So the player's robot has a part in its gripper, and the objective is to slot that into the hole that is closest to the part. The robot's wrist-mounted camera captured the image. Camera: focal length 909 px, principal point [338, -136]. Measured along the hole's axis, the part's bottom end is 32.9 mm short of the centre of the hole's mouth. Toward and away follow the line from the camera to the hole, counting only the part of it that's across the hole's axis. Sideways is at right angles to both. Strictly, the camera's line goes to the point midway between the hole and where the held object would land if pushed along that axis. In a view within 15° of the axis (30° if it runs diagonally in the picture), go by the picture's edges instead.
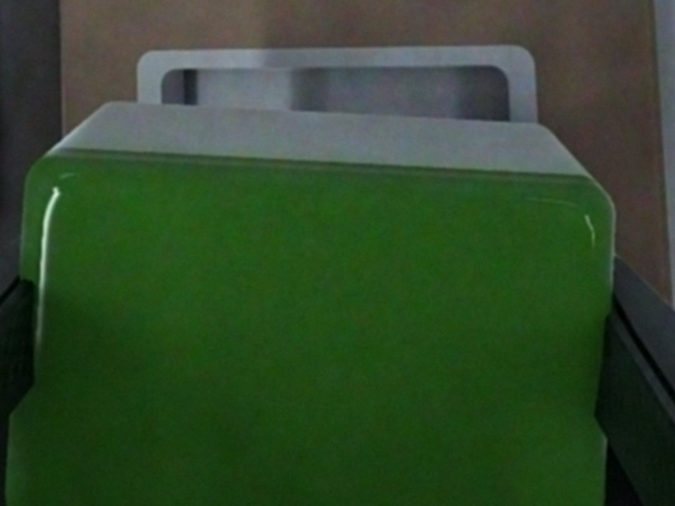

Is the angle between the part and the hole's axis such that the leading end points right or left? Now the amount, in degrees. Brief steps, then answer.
Leading end at [317, 273]
20 mm back along its center line: [311, 362]
If it were straight, that would be at [273, 356]
The difference has a component of 35.9 px right
At about 11.14 px/mm, that's 35.9 / 11.14 = 3.2 mm
Its tail end leans asin(3.2 / 20) = 9° that way, so its leading end points left
Answer: 9° left
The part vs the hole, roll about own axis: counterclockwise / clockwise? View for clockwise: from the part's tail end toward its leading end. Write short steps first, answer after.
Across its leading end, its midline runs from [91, 261] to [543, 285]
Matched to the hole, that would run from [91, 282] to [543, 264]
So it's rolled about 5° clockwise
Answer: clockwise
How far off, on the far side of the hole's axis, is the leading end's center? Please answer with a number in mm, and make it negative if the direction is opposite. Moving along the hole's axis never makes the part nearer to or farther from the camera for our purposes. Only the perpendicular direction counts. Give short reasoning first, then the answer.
Leading end at [317, 273], hole at [332, 198]
Gap along the axis ≈ 32.9 mm
Pushed straight in, it lands at [361, 189]
Its miss has a component of 23.3 px toward the camera
Scale that way ≈ 6.58 px/mm
Offset = 23.3 / 6.58 = 3.5 mm
Answer: -3.5
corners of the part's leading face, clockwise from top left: [101, 98], [550, 121], [536, 452], [81, 427]
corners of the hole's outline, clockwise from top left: [160, 68], [507, 65], [521, 339], [167, 324]
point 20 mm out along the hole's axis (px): [304, 245]
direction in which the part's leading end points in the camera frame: [0.00, 0.04, 1.00]
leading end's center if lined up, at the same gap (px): [279, 284]
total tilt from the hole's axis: 10°
